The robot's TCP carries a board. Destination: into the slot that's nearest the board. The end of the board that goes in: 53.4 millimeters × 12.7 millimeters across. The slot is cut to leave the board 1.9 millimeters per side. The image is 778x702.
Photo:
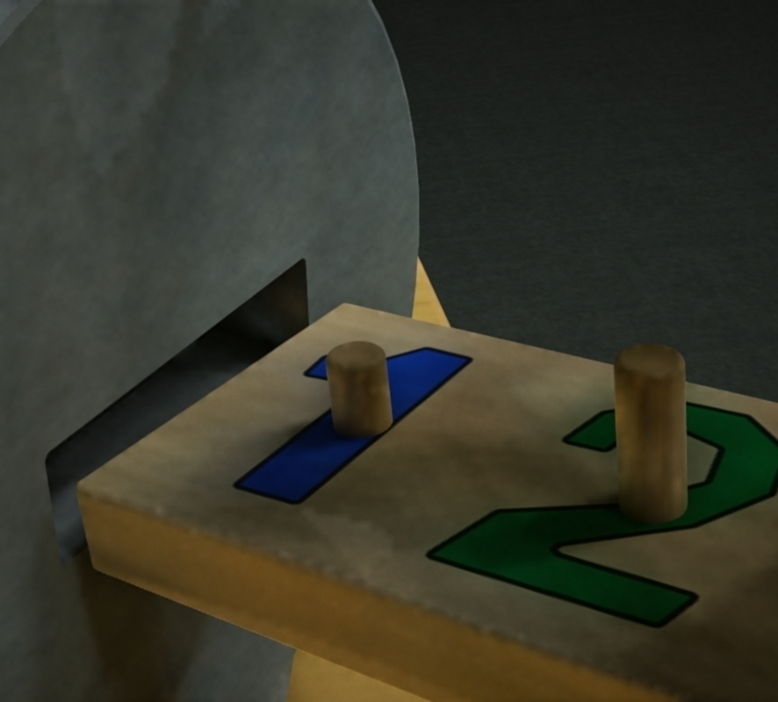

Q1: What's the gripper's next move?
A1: Tilt the board's tail end 8° away from the camera, pivoting on its leading end. Move the board 2.0 mm up in the image. Then guide it straight in.
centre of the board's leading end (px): [226, 425]
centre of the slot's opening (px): [193, 399]
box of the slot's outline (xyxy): [43, 255, 310, 568]
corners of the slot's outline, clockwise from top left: [43, 455], [305, 255], [310, 355], [61, 568]
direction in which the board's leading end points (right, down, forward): [-0.81, -0.20, 0.56]
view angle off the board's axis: 52°
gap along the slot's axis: 5.5 mm
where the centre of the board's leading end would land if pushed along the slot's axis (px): [191, 414]
